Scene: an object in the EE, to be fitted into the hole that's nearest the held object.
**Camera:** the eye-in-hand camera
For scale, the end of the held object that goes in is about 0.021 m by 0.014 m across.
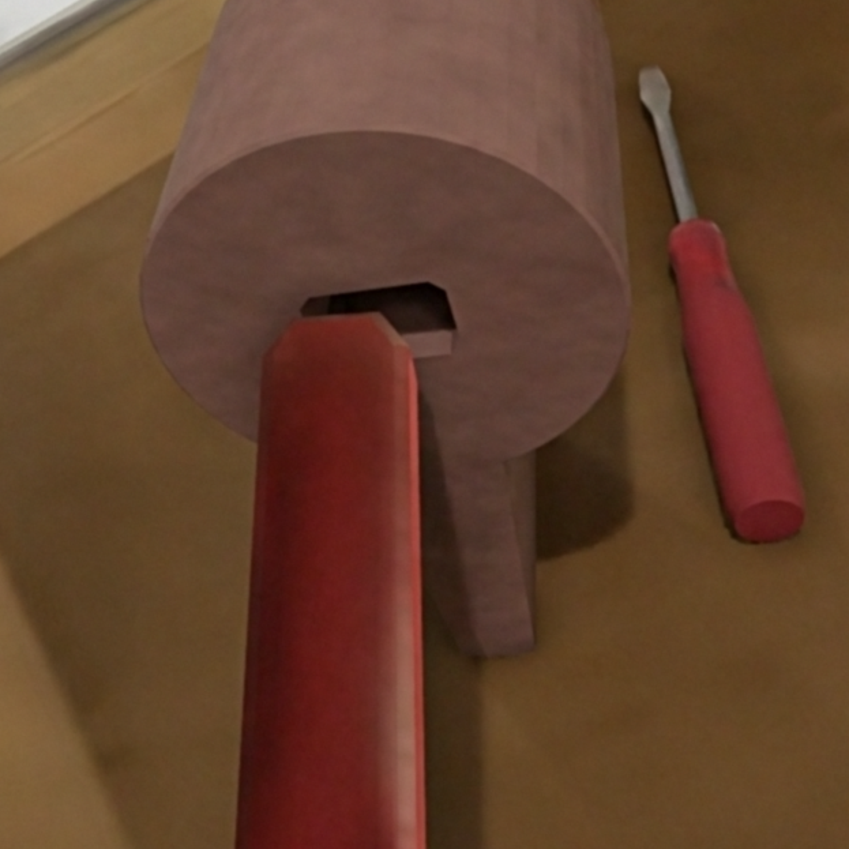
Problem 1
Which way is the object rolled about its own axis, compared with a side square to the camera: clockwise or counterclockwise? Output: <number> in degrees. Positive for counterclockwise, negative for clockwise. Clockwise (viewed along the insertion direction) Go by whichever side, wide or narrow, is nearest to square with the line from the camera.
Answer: 9.8

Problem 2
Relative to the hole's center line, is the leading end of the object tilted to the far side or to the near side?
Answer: near side

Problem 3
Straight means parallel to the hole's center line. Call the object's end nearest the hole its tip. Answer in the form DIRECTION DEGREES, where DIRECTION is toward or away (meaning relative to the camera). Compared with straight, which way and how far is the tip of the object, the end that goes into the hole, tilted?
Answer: toward 12.5

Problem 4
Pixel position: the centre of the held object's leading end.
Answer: (341, 332)

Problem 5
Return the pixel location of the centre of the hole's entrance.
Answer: (380, 326)

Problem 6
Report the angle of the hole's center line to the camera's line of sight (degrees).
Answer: 45.1

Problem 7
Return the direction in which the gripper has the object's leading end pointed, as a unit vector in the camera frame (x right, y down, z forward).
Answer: [0.03, -0.84, 0.55]

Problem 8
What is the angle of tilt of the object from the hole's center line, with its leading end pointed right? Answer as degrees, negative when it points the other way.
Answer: -5.4

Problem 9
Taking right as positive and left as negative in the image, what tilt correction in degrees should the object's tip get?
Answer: 5.4°

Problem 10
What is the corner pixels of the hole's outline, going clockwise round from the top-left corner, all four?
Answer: (295, 299), (442, 279), (464, 352), (323, 368)

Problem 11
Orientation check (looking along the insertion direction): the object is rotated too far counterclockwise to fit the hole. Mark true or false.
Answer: False

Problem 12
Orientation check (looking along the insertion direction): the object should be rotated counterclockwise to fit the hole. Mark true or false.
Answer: True

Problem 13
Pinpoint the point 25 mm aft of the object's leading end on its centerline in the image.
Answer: (337, 491)

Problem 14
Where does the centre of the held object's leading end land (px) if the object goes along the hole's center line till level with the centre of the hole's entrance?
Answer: (343, 322)

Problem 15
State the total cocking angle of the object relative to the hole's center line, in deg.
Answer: 13.6
